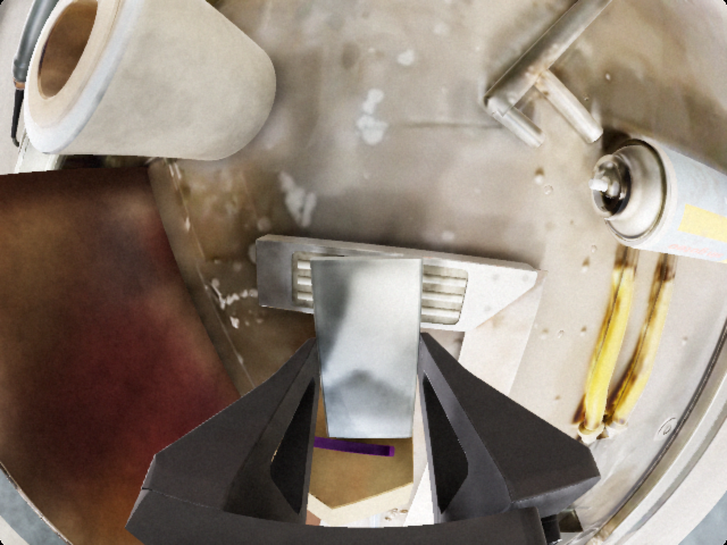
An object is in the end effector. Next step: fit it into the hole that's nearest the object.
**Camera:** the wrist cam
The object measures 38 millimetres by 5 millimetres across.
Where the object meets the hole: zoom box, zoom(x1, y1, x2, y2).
zoom(190, 170, 520, 500)
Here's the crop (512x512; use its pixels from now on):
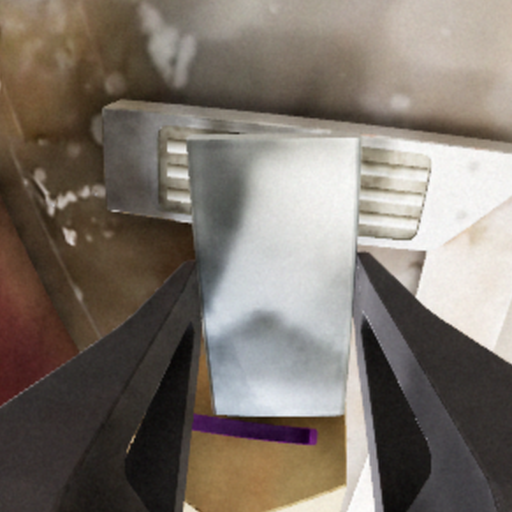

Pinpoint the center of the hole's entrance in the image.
[243, 429]

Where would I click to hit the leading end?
[278, 410]

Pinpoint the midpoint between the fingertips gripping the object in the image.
[275, 277]

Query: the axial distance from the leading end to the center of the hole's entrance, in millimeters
6.0 mm

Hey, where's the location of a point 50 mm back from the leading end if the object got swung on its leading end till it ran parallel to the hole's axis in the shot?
[290, 260]

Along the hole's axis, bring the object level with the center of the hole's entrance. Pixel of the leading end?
[277, 424]

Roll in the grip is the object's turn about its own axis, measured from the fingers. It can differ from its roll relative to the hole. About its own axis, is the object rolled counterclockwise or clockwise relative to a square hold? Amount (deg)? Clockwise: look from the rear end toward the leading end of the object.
Clockwise, 1°

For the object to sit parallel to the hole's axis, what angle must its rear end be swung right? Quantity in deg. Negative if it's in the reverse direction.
4

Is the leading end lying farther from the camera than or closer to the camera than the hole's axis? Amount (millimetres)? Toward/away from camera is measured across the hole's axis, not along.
Farther, 3.0 mm

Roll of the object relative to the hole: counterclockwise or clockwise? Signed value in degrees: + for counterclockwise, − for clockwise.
5

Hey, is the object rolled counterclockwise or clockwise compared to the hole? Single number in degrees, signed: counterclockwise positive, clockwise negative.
5
